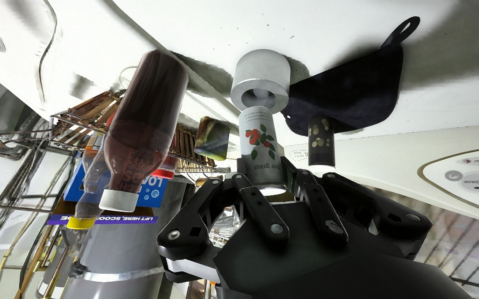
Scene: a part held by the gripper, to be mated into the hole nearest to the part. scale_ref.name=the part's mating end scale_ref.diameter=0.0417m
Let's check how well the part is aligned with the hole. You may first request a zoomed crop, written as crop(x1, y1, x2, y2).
crop(180, 40, 360, 220)
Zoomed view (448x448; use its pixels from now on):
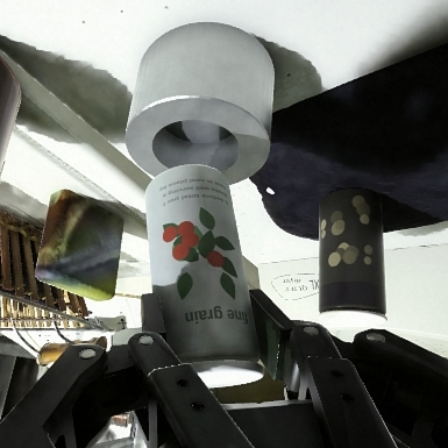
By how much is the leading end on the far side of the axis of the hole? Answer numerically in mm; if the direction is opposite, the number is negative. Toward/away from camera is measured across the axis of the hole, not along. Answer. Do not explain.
-2.3
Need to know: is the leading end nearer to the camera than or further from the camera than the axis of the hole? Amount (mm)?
nearer, 2.3 mm
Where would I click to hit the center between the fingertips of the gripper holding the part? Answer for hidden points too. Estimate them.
(199, 308)
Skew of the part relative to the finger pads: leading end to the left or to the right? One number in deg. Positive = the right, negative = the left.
1
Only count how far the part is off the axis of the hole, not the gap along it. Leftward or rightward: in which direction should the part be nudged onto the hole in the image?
Rightward
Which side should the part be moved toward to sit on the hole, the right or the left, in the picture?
right
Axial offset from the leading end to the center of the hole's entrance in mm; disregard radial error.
25.1 mm
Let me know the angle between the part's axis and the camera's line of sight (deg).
54 degrees
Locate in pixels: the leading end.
(186, 190)
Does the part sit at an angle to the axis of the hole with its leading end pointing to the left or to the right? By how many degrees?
left, 12 degrees
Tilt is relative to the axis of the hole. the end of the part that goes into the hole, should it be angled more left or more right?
right
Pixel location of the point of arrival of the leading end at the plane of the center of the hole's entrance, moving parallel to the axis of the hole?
(192, 147)
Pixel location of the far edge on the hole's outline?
(191, 175)
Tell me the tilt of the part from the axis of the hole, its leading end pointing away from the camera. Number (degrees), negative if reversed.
5
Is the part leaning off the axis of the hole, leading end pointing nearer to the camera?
no
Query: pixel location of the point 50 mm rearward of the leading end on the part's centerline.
(196, 283)
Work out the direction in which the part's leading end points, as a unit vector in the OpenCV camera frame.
[-0.05, -0.91, 0.41]
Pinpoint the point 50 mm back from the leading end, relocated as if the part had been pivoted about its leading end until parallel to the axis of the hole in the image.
(173, 286)
